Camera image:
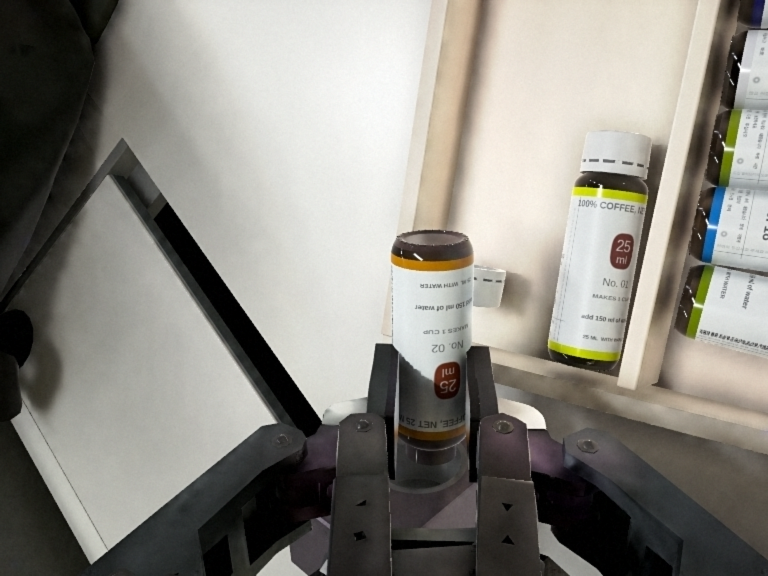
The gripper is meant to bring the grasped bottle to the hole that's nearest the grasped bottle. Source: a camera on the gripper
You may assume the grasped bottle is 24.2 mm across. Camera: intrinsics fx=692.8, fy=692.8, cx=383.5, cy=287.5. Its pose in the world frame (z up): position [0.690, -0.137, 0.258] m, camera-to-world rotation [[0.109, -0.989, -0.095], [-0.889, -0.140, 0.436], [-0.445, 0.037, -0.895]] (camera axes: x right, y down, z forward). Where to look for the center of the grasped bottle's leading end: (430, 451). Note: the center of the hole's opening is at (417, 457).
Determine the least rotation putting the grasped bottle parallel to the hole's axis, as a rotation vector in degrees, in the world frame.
[1, -9, -3]

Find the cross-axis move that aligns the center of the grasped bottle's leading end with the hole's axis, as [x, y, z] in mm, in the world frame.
[0.2, 4.7, 0.1]

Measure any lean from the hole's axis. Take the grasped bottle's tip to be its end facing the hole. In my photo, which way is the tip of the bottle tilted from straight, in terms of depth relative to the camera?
Toward the camera

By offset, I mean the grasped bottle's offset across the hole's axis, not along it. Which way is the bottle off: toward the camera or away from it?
Toward the camera, 1.9 mm.

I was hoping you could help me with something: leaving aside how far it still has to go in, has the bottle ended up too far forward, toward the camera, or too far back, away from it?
forward

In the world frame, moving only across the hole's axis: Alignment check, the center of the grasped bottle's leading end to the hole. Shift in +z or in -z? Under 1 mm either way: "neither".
neither

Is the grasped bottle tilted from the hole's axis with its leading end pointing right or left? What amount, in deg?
1 degree left

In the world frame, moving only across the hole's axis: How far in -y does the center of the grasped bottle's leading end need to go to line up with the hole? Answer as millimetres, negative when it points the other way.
-4.7
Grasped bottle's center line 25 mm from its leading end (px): (431, 380)
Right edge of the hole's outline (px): (461, 458)
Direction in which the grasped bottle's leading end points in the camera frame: [0.01, 0.95, 0.30]
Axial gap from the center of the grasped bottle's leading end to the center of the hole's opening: 4.1 mm
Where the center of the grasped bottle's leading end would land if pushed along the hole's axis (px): (430, 462)
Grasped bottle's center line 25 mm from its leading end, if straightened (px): (430, 386)
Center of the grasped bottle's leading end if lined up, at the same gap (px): (417, 447)
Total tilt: 9 degrees
